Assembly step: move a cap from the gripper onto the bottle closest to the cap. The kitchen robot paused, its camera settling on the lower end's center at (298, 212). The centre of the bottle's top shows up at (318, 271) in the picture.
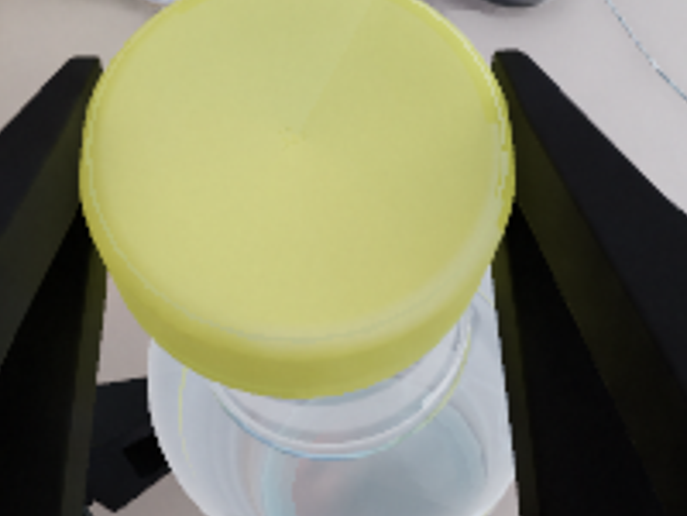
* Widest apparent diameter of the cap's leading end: 388 px
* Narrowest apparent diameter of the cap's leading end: 351 px
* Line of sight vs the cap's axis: 22°
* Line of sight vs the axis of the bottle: 19°
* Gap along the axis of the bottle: 28 mm
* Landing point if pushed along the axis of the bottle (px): (321, 290)
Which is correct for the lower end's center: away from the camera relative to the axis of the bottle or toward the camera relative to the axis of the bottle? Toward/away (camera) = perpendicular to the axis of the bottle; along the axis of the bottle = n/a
Toward
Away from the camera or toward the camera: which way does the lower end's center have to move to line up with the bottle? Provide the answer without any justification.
Away
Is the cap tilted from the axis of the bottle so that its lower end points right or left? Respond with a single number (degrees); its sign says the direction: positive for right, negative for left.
-6
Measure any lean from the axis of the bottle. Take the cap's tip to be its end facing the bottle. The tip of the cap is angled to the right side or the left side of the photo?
It is angled to the left side.
